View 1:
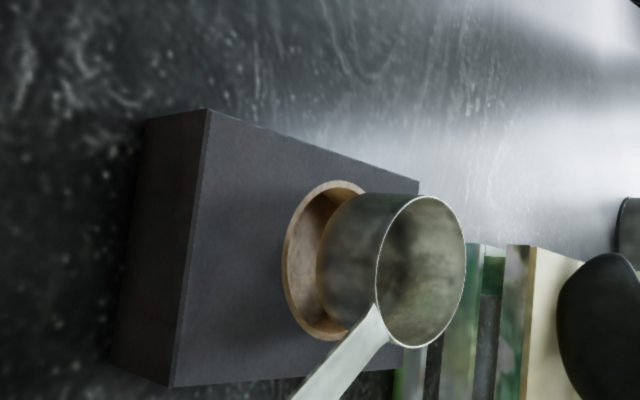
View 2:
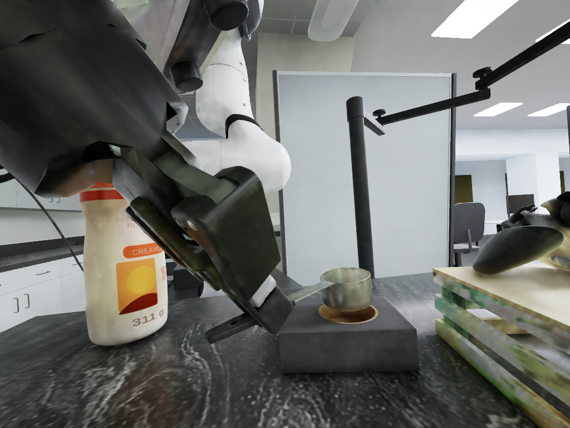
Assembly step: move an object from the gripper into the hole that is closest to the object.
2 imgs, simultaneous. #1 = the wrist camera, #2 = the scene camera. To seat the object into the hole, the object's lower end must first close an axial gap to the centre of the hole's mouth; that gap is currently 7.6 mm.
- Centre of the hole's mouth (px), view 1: (339, 260)
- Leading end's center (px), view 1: (360, 260)
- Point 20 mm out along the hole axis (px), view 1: (391, 264)
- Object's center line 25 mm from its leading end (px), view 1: (428, 272)
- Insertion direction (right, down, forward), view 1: [-0.73, 0.00, 0.68]
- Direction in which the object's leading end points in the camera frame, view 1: [-0.69, -0.05, 0.72]
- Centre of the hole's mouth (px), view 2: (347, 310)
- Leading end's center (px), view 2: (347, 301)
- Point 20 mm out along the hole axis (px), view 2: (345, 287)
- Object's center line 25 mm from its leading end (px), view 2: (344, 273)
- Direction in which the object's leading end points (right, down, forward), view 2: [0.12, 0.99, 0.05]
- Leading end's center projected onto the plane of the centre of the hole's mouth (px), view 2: (348, 310)
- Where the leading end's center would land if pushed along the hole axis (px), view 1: (341, 259)
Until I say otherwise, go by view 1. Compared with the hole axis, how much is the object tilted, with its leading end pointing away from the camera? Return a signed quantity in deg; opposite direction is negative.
3
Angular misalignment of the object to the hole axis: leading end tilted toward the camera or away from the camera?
Away
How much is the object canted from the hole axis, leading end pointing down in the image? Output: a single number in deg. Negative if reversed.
-3
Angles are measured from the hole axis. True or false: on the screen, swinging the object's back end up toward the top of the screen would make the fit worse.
False
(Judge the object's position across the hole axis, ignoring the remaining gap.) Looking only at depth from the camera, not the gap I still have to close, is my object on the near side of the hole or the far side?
It's on the far side.
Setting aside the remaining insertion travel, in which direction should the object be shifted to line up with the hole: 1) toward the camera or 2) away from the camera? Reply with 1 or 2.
1
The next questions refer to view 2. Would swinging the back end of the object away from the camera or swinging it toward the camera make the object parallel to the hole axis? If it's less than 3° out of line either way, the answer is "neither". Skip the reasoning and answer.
Away
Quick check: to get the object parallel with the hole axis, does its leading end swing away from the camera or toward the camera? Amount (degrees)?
Toward, 4°
